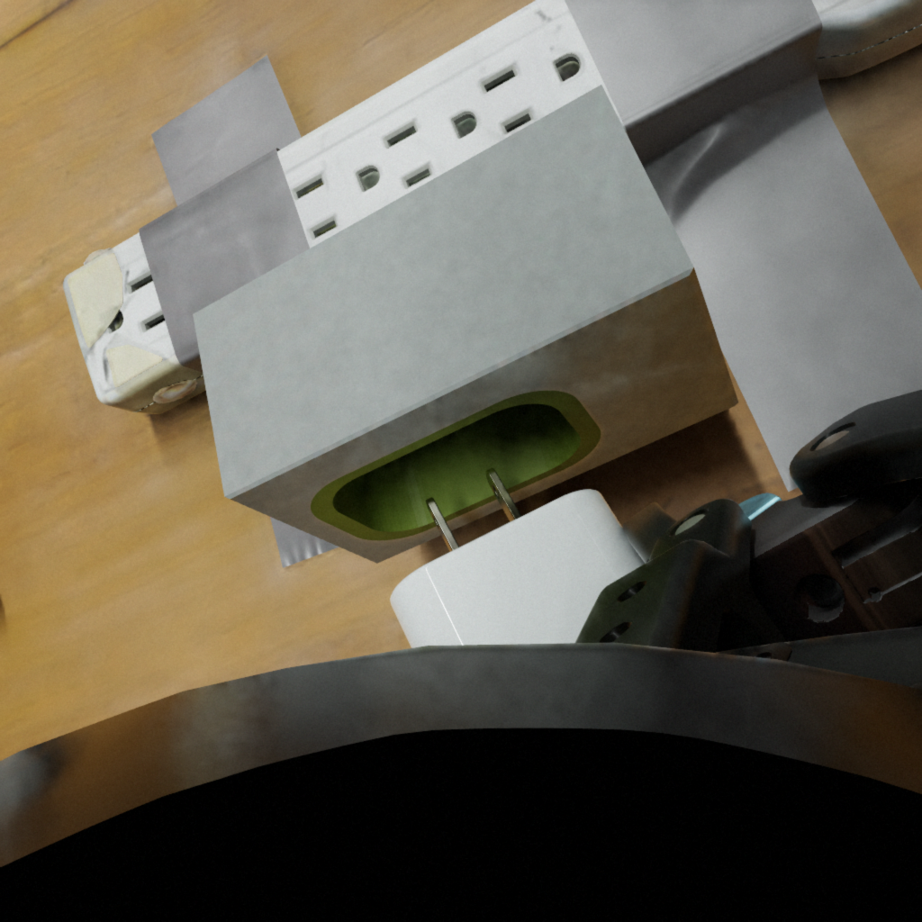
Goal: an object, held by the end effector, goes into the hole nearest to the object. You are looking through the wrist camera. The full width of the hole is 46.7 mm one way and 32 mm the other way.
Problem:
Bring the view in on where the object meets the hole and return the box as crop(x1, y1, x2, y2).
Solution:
crop(240, 330, 660, 750)
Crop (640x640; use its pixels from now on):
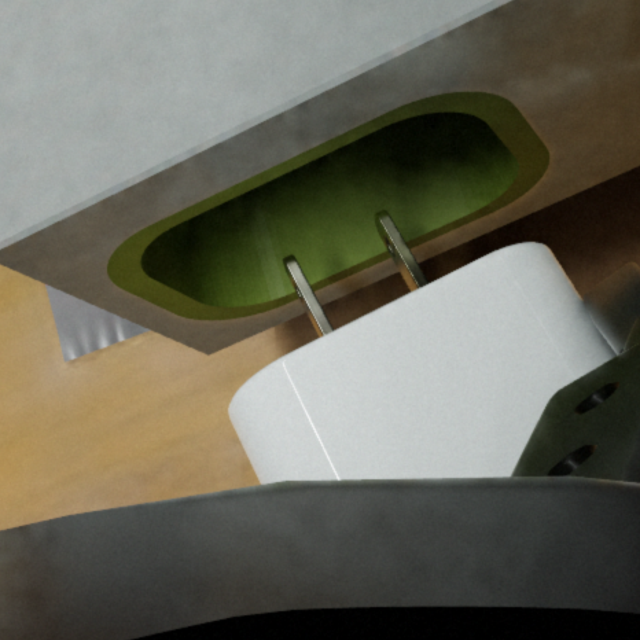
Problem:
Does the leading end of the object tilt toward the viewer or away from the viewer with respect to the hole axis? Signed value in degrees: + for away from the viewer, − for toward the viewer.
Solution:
1
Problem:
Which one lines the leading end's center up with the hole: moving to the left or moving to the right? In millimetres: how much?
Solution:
right, 0.6 mm
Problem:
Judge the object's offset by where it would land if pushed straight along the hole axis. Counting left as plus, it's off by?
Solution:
0.6 mm
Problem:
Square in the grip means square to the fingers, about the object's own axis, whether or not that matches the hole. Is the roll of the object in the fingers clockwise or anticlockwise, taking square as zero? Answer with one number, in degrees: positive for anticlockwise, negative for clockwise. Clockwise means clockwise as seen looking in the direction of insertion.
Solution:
-18
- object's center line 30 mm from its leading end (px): (448, 446)
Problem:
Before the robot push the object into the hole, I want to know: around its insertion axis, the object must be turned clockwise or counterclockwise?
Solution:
Counterclockwise
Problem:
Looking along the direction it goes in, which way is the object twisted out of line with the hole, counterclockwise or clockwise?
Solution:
It's twisted 19° clockwise out of line.
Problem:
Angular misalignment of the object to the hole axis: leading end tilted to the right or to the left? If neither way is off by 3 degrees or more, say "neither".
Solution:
left
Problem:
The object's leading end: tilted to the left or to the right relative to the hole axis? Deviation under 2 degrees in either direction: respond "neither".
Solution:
left
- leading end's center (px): (334, 238)
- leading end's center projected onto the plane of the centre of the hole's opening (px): (328, 219)
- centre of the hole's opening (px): (333, 218)
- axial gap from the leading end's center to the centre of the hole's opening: 2.7 mm
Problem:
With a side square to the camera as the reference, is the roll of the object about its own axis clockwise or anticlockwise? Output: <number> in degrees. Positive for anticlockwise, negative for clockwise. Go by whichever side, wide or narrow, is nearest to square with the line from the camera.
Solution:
-7
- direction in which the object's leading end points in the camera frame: [-0.44, -0.78, 0.44]
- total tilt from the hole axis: 11 degrees
